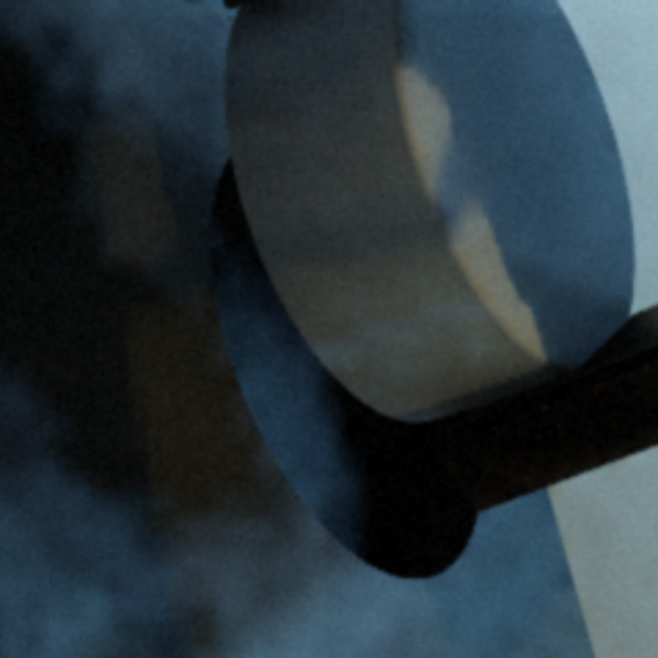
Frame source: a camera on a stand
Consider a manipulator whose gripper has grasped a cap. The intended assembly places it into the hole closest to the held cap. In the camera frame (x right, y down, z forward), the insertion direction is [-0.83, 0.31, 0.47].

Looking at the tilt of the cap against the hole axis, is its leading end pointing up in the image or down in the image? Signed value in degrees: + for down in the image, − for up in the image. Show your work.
Leading end at [363, 195]
10 mm back along its center line: [466, 158]
If it were straight, that would be at [464, 150]
The difference has a component of 8.1 px down in the image
At about 12.31 px/mm, that's 8.1 / 12.31 = 0.7 mm
Its back end leans asin(0.7 / 10) = 4° that way, so its leading end points up in the image
Final answer: -4
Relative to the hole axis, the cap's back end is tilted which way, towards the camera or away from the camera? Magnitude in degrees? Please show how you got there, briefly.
Leading end at [363, 195]
10 mm back along its center line: [466, 158]
If it were straight, that would be at [464, 150]
The difference has a component of 1.3 px towards the camera
At about 4.86 px/mm, that's 1.3 / 4.86 = 0.3 mm
Its back end leans asin(0.3 / 10) = 2° that way, so its leading end points away from the camera
Final answer: 2 degrees towards
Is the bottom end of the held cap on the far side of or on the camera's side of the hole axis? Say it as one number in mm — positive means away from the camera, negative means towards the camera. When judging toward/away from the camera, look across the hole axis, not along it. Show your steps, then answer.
Leading end at [363, 195], hole at [356, 352]
Gap along the axis ≈ 6.8 mm
Pushed straight in, it lands at [298, 224]
Its miss has a component of 3.2 px towards the camera
Scale that way ≈ 5.42 px/mm
Offset = 3.2 / 5.42 = 0.6 mm
Final answer: -0.6
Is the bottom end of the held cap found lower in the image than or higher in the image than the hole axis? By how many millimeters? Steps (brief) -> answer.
Leading end at [363, 195], hole at [356, 352]
Gap along the axis ≈ 6.8 mm
Pushed straight in, it lands at [298, 224]
Its miss has a component of 140.3 px up in the image
Scale that way ≈ 11.73 px/mm
Offset = 140.3 / 11.73 = 12.0 mm
Final answer: 12.0 mm higher
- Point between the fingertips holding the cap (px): [372, 204]
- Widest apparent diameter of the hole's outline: 474 px
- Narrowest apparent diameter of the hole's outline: 220 px
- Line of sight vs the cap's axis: 63 degrees
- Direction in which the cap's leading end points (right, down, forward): [-0.84, 0.24, 0.49]
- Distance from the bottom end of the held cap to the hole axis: 12.0 mm
